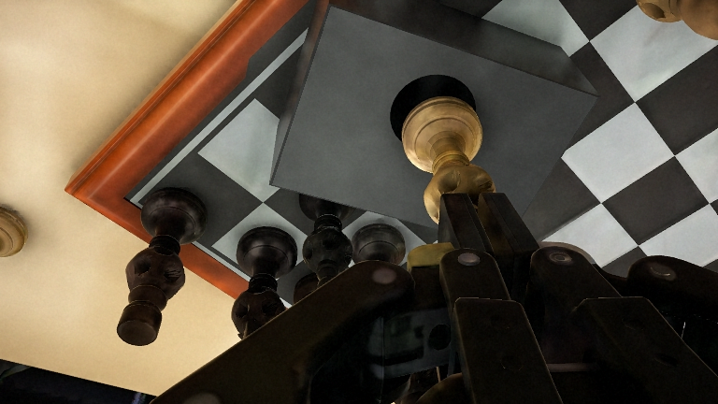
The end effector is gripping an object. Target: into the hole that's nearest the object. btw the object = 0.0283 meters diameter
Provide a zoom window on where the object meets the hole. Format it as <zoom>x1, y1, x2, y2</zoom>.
<zoom>360, 40, 560, 240</zoom>
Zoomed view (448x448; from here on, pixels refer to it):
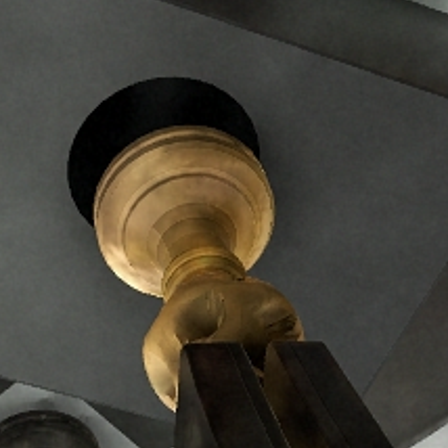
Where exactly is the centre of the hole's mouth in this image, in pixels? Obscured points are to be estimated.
(163,166)
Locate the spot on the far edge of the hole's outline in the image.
(186,244)
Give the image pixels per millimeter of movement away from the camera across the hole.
5.5
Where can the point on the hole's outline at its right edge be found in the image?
(257,136)
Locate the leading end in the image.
(179,203)
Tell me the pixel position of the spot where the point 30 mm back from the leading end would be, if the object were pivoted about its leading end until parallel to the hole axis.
(210,306)
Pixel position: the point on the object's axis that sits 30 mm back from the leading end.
(210,301)
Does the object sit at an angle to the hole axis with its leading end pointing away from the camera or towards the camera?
away
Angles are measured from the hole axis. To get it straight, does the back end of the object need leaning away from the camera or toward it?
Away from the camera
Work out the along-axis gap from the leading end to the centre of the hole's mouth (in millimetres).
0.7 mm
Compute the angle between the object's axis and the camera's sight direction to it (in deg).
29.4 deg
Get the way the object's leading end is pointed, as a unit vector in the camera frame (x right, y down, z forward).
[-0.03, -0.57, 0.82]
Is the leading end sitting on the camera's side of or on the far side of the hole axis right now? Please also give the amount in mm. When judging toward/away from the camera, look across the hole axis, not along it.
far side, 7.0 mm
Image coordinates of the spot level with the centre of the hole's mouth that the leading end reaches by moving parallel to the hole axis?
(179,200)
